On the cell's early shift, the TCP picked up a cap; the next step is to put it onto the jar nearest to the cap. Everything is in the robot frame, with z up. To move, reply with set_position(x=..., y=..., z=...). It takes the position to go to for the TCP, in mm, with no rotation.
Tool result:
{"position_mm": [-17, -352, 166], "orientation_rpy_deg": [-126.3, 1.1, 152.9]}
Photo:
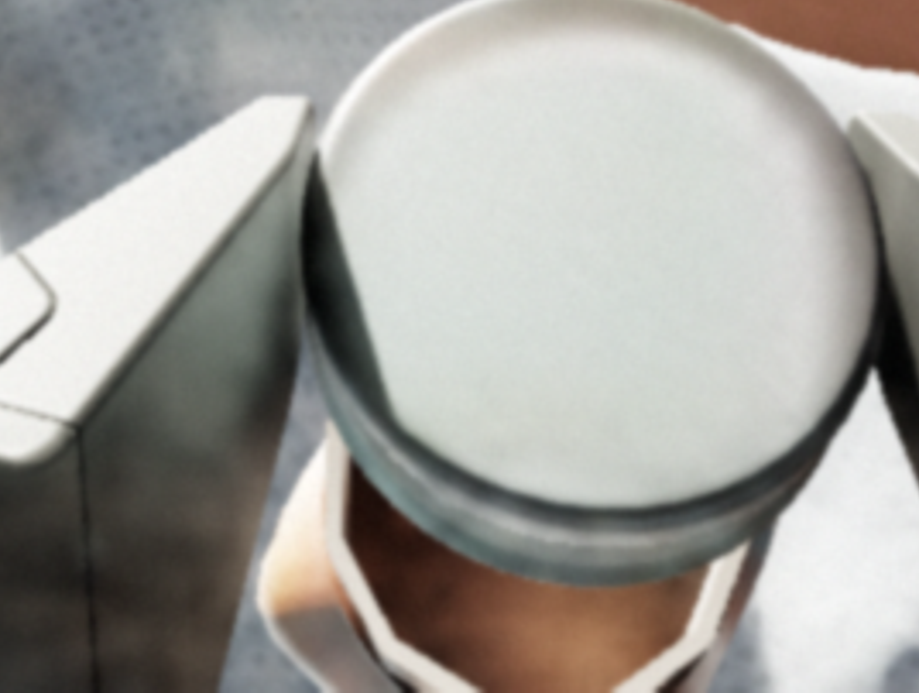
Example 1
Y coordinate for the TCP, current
-352 mm

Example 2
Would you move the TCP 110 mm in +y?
set_position(x=-17, y=-242, z=166)

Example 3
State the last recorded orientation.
[-126.3, 1.1, 152.9]
